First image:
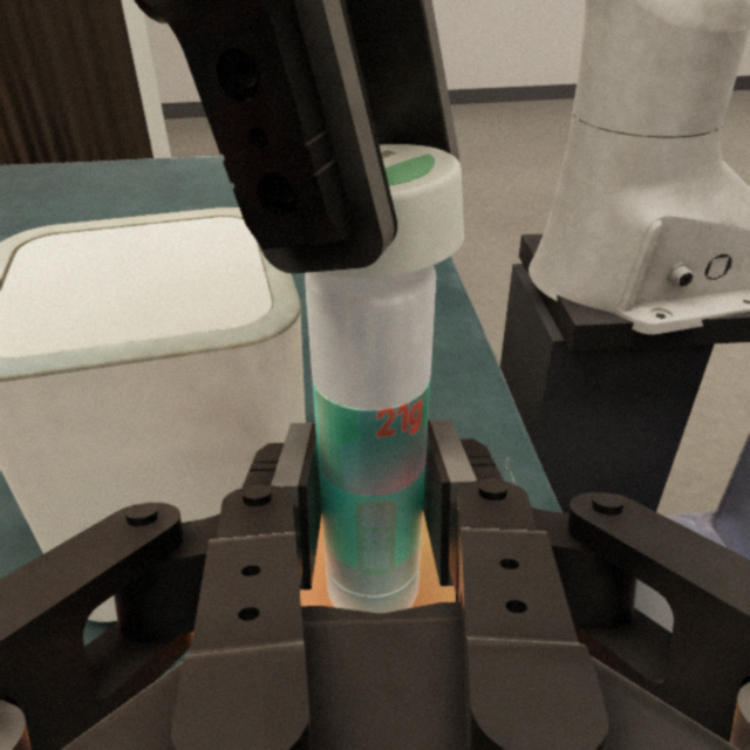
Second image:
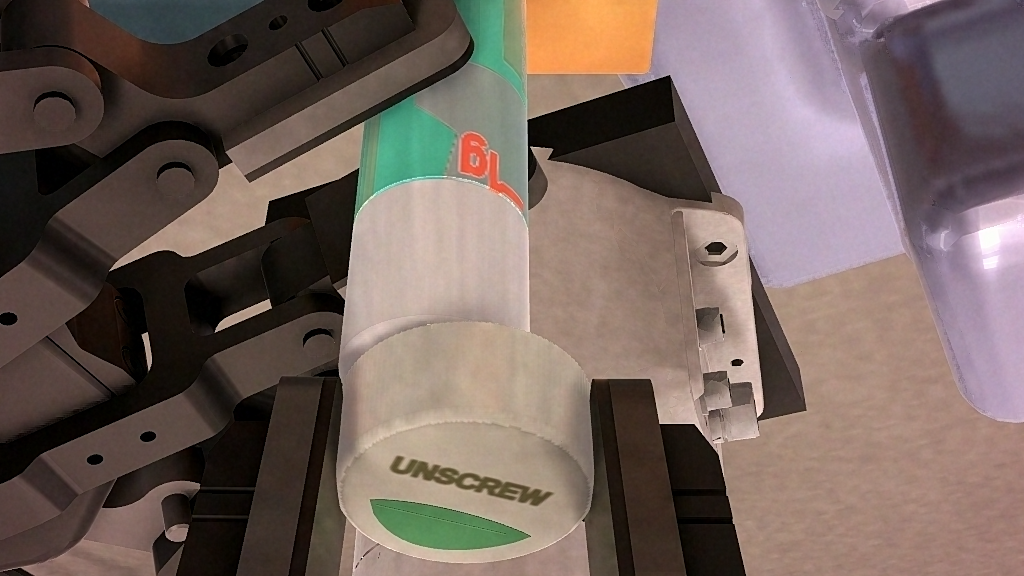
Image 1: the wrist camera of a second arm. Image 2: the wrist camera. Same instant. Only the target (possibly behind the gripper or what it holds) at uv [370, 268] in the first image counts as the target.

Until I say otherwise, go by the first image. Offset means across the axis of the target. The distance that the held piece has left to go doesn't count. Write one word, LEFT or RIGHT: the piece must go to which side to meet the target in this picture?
LEFT
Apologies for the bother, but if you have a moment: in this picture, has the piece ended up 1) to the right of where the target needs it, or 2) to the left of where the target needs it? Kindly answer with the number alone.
1
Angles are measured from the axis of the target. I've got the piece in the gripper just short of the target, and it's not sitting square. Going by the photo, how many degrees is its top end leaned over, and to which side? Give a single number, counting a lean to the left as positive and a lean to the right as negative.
5°
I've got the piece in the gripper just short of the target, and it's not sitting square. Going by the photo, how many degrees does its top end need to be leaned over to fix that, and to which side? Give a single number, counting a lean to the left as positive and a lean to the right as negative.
-5°
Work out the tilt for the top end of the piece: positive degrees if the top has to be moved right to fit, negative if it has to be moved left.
+5°
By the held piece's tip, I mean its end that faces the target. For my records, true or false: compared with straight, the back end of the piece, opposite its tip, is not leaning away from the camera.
False
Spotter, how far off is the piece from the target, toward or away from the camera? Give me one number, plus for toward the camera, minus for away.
-4 mm
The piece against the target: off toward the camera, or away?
away
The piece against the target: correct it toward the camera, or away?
toward the camera
